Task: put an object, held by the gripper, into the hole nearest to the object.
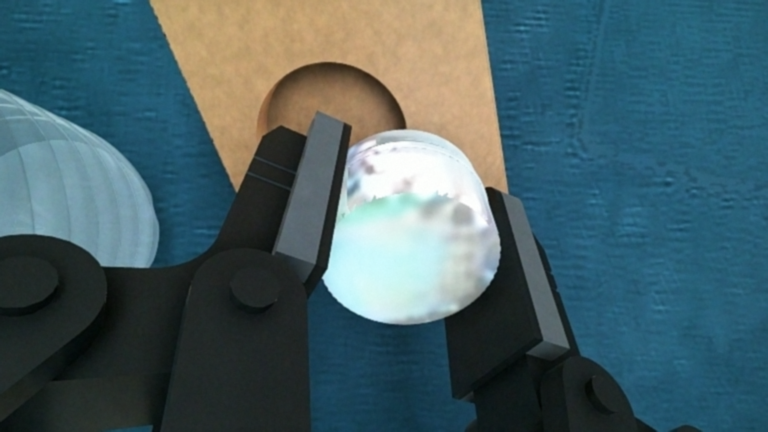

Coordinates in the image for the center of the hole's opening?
(332, 142)
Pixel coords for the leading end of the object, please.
(401, 200)
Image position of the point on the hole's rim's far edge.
(329, 211)
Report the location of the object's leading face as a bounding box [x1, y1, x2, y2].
[324, 129, 478, 258]
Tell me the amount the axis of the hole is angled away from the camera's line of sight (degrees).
18°
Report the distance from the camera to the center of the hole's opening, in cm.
11.2 cm
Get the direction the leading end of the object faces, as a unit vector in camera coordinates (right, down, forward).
[-0.04, -0.60, 0.80]
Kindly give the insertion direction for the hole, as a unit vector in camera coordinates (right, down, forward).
[-0.01, -0.45, 0.89]
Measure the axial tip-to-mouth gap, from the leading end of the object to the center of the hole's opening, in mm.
26.1 mm
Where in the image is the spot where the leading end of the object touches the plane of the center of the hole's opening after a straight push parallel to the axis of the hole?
(396, 157)
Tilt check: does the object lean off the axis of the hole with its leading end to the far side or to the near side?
near side
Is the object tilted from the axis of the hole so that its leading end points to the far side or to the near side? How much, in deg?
near side, 10°
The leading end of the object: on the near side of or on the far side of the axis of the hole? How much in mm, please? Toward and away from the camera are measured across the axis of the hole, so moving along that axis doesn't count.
far side, 2.4 mm
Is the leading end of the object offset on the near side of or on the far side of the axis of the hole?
far side
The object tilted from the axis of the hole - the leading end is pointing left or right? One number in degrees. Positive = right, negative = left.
-3
